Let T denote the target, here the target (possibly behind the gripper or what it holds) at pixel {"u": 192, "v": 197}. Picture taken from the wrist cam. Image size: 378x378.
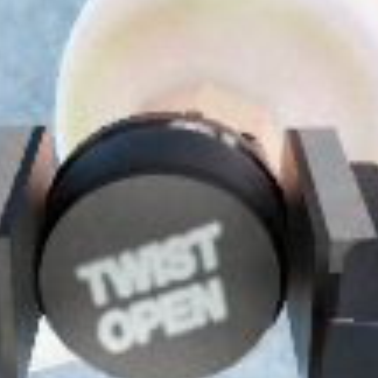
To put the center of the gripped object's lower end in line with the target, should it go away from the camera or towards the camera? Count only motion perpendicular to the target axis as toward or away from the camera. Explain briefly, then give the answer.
Leading end at (166, 226), target at (192, 197)
Gap along the axis ≈ 15.3 mm
Pushed straight on, it lands at (181, 183)
Its miss has a component of 9.9 px towards the camera
Scale that way ≈ 6.23 px/mm
Offset = 9.9 / 6.23 = 1.6 mm
Final answer: Away
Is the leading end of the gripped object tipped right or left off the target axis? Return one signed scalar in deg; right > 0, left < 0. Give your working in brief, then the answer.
Leading end at (166, 226)
10 mm back along its center line: (164, 259)
If it were straight, that would be at (154, 258)
The difference has a component of 10.0 px right
At about 7.96 px/mm, that's 10.0 / 7.96 = 1.3 mm
Its tail end leans asin(1.3 / 10) = 7° that way, so its leading end points left
Final answer: -7
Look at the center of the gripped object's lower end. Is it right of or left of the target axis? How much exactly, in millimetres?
Left, 2.2 mm
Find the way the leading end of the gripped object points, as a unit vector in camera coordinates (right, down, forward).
[0.00, -0.24, 0.97]
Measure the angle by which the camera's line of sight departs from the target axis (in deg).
24 deg
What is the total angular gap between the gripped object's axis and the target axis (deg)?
7 deg
